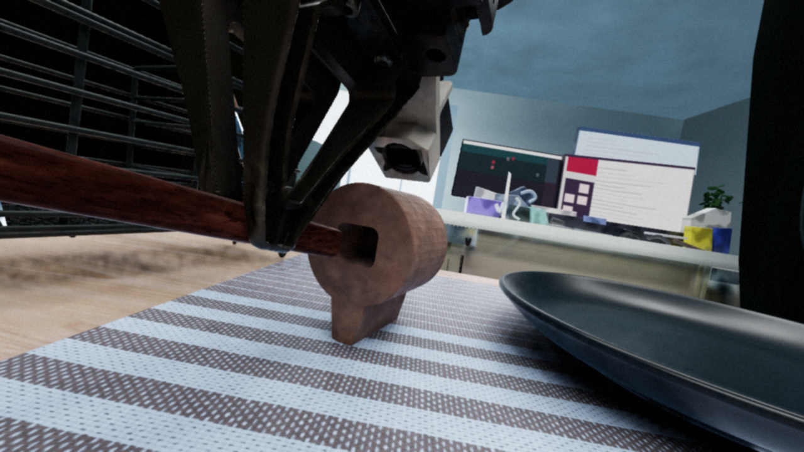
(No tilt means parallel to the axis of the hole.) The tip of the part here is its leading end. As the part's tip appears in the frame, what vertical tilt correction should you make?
Tip tilted up
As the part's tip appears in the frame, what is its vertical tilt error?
Tip tilted down
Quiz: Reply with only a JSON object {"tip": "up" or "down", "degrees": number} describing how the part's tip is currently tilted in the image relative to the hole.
{"tip": "down", "degrees": 9.2}
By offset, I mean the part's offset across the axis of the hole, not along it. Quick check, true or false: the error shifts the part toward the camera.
False
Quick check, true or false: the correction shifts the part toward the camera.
True
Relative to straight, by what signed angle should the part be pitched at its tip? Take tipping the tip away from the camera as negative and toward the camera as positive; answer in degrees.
+2.6°
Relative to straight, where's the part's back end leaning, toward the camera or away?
It's leaning toward the camera.
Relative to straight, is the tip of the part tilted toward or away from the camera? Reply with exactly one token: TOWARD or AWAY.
AWAY
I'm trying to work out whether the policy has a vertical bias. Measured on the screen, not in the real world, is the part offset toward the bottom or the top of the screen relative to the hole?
Top
